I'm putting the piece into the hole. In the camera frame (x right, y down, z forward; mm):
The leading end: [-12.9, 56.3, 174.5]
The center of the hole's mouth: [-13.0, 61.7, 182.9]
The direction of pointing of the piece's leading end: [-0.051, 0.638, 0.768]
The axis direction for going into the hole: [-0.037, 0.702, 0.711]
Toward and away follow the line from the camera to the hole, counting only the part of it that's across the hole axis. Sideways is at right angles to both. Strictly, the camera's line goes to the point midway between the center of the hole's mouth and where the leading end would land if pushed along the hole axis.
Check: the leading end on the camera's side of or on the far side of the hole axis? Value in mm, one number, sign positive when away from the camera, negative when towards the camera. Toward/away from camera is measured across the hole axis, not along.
-2.1

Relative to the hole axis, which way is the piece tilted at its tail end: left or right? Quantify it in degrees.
right, 0.4°

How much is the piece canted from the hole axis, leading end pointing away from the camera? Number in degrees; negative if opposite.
5.0

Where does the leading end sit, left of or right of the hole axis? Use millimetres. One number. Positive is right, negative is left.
-0.4
